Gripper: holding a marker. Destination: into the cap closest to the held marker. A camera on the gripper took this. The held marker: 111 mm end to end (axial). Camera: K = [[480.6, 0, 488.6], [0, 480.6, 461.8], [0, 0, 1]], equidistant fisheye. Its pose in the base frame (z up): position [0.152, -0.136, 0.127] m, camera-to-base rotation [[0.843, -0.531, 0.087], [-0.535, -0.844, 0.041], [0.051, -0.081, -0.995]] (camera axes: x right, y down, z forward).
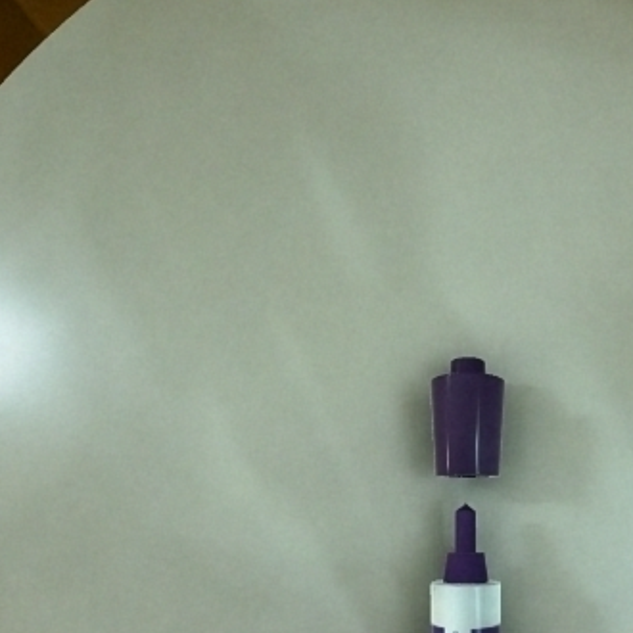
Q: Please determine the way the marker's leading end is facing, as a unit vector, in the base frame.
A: [0.53, 0.84, -0.07]
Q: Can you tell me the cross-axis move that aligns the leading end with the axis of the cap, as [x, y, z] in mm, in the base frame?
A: [0.4, -0.2, -1.6]
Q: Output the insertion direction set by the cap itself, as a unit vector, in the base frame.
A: [0.53, 0.85, 0.01]
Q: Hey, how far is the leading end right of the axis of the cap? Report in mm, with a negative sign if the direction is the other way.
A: 0
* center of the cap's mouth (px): [467, 476]
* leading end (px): [465, 503]
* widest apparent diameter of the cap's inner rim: 46 px
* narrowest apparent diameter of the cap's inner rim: 2 px
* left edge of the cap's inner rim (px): [444, 476]
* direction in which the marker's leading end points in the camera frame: [0.00, -0.99, 0.15]
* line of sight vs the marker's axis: 86 deg
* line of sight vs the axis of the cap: 88 deg
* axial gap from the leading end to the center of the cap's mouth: 6 mm
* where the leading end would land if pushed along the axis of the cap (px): [465, 476]
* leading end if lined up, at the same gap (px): [467, 503]
